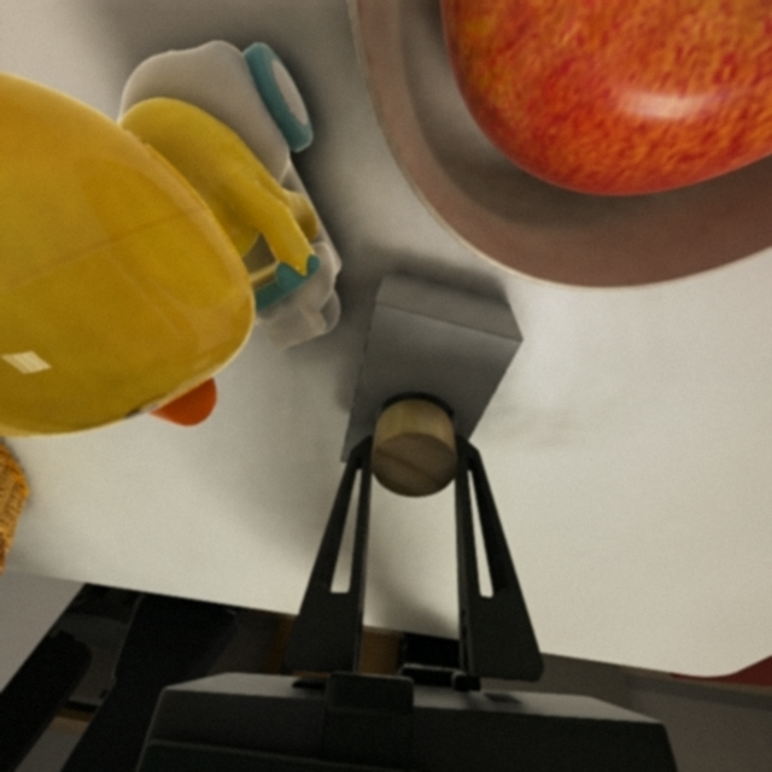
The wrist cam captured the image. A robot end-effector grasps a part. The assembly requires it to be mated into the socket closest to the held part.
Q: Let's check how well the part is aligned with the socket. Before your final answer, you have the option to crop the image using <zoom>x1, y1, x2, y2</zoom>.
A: <zoom>350, 340, 490, 480</zoom>
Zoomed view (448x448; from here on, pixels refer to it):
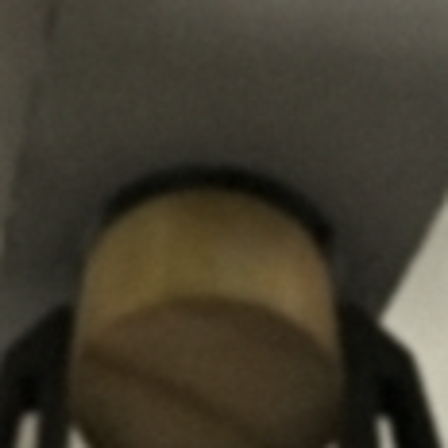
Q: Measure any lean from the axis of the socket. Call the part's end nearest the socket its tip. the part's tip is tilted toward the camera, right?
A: no
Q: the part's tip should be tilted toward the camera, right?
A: yes
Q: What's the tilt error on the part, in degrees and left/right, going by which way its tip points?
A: 3° left
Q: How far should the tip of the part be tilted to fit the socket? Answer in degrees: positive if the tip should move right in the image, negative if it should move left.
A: +3°
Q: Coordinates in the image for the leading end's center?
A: [205, 291]
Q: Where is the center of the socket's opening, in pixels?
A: [211, 266]
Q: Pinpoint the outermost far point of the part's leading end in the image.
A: [198, 383]
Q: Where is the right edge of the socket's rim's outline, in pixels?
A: [341, 278]
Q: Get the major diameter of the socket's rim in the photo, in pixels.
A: 259 px
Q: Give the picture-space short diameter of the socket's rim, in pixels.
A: 190 px
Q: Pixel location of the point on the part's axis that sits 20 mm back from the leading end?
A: [205, 398]
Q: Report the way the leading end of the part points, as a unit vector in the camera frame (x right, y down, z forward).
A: [0.07, -0.50, 0.87]
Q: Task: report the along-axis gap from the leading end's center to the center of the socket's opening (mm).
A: 5 mm
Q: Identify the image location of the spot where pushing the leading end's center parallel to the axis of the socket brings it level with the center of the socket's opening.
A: [207, 265]
